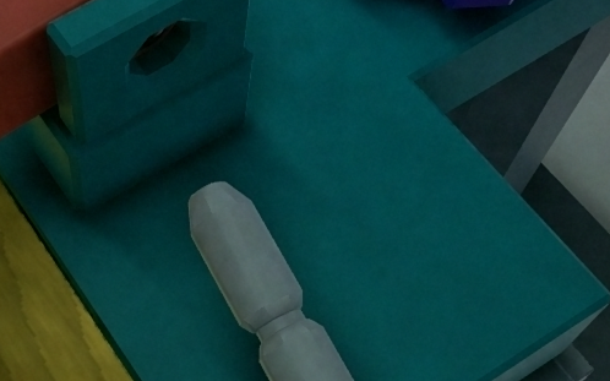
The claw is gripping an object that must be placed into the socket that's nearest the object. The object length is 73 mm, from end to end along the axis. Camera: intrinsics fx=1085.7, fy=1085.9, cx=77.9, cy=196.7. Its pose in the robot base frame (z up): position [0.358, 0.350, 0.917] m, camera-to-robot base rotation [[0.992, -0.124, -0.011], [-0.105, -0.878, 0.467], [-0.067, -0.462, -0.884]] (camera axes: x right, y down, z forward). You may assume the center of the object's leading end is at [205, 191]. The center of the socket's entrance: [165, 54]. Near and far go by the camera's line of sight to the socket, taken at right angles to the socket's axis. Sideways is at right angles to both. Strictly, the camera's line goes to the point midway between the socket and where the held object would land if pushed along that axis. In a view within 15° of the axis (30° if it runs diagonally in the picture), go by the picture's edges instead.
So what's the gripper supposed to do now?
Swing the object's back end 7° right and 6° closer to the camera, pivoting on its leading end. Shift the object 6.4 mm right. Then push it straight in.

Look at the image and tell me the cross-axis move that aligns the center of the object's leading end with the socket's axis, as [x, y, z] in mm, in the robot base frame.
[5.6, 2.5, 1.8]

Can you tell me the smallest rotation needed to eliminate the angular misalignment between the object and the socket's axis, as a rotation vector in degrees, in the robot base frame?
[-8, -3, 5]

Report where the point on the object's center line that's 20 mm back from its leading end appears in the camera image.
[285, 333]

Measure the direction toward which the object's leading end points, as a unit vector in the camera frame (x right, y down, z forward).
[-0.43, -0.85, 0.31]

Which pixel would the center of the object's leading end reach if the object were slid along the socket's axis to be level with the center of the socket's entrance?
[126, 83]

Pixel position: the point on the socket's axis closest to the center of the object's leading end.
[247, 160]
